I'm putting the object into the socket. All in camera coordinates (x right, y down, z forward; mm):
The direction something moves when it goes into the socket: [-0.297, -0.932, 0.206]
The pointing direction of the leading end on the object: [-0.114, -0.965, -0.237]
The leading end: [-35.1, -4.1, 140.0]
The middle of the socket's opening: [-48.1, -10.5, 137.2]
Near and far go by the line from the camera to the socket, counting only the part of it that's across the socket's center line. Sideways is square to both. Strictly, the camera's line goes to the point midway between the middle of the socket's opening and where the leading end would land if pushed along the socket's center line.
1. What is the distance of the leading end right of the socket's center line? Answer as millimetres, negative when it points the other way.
11.4

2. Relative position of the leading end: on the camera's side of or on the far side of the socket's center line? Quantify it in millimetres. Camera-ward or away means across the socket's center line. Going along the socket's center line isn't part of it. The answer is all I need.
1.7 mm to the far side

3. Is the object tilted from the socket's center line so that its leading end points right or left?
right

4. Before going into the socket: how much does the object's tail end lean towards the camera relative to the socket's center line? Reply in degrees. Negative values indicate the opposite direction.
-28
